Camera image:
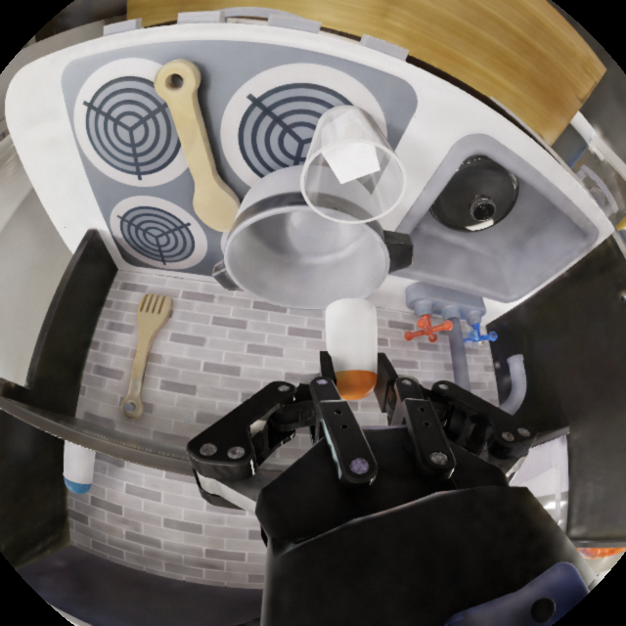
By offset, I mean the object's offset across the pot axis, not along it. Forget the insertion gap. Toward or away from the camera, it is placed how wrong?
Too much toward the camera
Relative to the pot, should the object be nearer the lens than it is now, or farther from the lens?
Farther
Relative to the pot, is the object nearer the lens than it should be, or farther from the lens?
Nearer
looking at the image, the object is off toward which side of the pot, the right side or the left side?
the right side
